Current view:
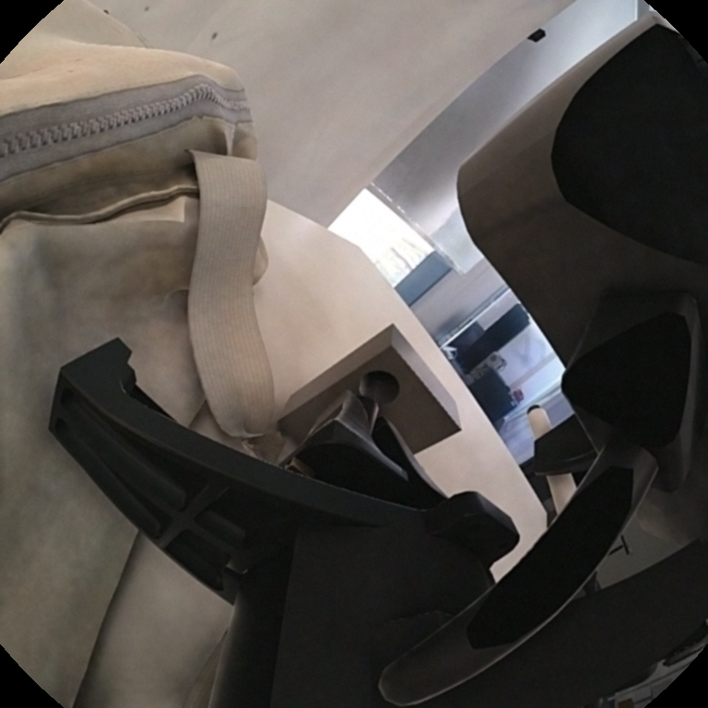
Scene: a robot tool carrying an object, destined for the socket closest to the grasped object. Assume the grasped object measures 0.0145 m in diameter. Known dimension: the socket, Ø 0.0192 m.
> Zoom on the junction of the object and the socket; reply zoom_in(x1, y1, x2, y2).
zoom_in(300, 340, 420, 460)
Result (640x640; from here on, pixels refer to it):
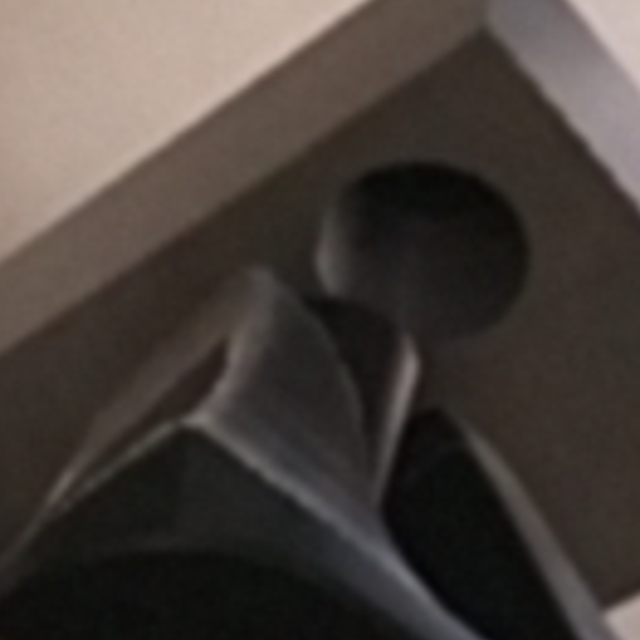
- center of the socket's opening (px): (422, 256)
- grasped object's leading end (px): (338, 354)
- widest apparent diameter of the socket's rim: 215 px
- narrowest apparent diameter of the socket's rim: 179 px
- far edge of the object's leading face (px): (331, 409)
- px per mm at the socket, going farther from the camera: 9.4
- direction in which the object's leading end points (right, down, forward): [0.23, -0.55, 0.80]
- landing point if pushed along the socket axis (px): (342, 331)
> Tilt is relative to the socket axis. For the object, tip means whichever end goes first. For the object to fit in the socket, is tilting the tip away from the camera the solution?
Yes
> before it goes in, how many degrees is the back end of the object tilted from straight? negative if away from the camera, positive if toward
-7°
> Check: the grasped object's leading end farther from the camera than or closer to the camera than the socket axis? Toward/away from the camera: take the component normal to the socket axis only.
farther
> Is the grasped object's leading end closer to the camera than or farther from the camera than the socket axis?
farther
